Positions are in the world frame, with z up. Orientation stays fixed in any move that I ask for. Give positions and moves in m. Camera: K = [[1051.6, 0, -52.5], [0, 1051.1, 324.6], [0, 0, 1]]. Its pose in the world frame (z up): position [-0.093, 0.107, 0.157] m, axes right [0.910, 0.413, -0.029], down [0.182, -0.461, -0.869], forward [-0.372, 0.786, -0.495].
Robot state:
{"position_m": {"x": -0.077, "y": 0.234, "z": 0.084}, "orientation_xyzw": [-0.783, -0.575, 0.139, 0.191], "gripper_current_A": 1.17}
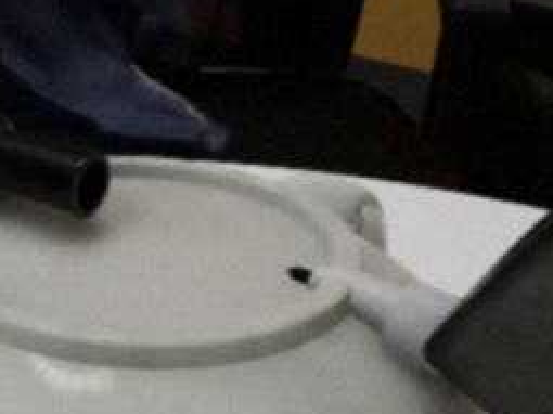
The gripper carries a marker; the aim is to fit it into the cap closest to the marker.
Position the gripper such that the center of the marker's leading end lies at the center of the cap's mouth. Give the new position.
{"x": -0.106, "y": 0.237, "z": 0.091}

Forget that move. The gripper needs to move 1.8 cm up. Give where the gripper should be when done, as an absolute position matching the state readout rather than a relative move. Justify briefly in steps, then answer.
Now at {"x": -0.077, "y": 0.234, "z": 0.084}
Move by {"x": 0.000, "y": 0.000, "z": 0.018}
x: -0.077 + 0.000 = -0.077
y: 0.234 + 0.000 = 0.234
z: 0.084 + 0.018 = 0.102
Answer: {"x": -0.077, "y": 0.234, "z": 0.102}
